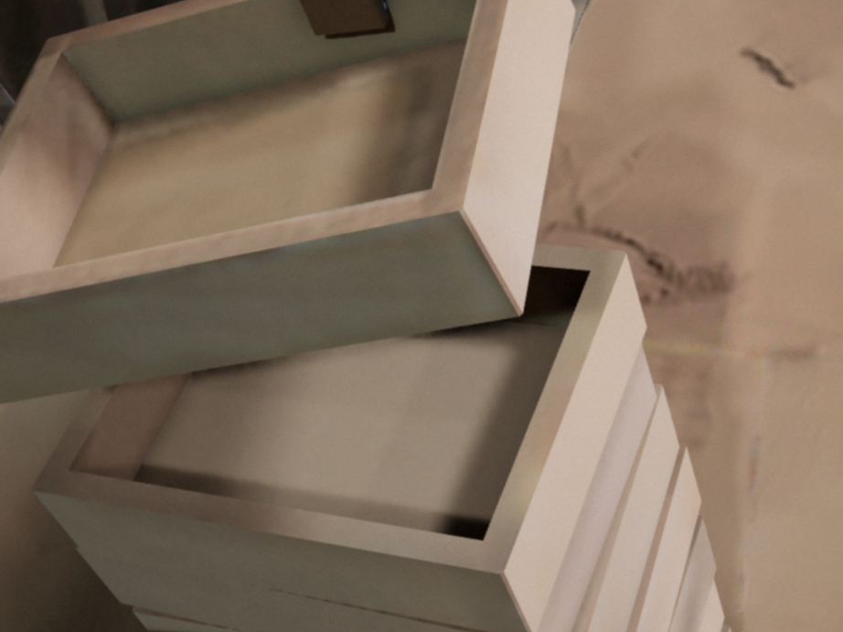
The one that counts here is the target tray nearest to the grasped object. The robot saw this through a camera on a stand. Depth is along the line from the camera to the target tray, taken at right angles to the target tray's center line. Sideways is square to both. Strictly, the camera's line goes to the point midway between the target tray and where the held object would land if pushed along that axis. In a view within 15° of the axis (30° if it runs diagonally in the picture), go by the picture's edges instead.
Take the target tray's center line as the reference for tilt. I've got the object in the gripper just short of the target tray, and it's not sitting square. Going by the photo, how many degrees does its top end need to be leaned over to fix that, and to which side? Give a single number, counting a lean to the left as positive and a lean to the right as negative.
-6°
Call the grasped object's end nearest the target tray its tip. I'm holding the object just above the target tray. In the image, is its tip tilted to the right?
Yes
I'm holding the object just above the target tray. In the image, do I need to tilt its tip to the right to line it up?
No
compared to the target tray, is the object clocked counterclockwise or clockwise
counterclockwise
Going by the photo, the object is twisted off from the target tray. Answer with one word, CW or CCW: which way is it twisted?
CCW
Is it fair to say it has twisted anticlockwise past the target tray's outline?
Yes
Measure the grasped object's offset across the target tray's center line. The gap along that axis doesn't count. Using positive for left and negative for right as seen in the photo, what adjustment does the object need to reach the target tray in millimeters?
+12 mm
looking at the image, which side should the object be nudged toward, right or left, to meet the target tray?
left
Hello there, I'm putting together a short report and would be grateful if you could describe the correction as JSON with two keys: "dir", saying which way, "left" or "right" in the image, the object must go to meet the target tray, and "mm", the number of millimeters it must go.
{"dir": "left", "mm": 12}
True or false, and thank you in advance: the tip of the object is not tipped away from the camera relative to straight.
True
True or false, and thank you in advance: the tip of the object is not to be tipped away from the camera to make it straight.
False
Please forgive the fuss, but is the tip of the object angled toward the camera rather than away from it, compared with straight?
Yes
